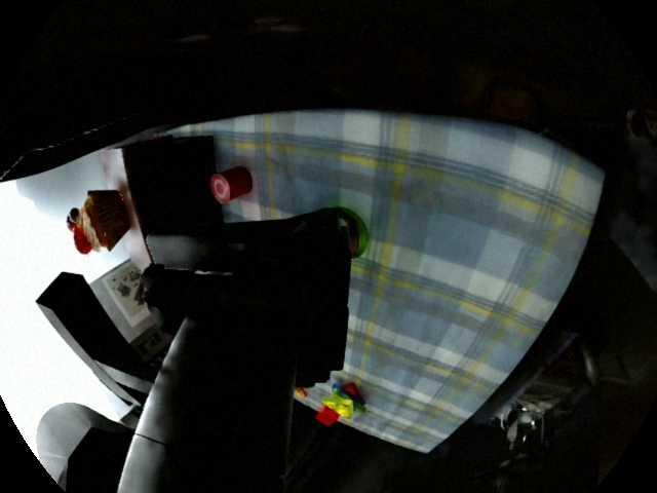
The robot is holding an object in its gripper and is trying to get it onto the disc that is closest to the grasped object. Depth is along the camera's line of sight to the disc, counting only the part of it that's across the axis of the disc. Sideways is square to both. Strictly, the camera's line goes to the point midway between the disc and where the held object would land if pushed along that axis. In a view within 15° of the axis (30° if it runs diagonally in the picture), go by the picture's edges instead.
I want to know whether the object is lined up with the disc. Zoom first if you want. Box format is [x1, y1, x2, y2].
[280, 170, 390, 280]
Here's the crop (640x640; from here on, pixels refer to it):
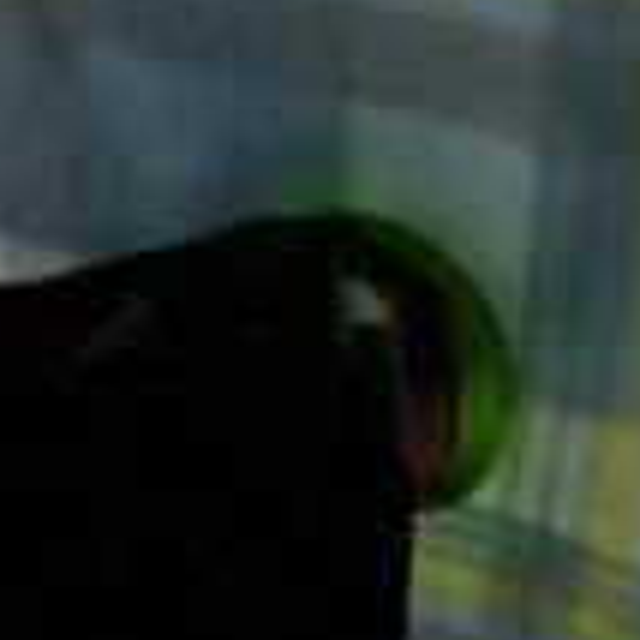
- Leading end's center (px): (305, 380)
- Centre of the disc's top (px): (339, 381)
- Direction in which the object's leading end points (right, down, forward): [0.36, -0.49, 0.80]
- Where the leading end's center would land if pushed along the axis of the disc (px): (321, 366)

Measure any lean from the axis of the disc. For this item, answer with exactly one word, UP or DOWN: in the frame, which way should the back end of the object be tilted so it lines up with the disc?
UP

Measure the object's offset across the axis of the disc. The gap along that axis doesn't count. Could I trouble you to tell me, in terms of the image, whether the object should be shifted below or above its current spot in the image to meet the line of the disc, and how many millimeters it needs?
Below, 3 mm

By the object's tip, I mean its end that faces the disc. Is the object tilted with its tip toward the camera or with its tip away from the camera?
It's tilted 5° with its tip away from the camera.

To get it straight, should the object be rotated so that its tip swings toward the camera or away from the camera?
Toward the camera
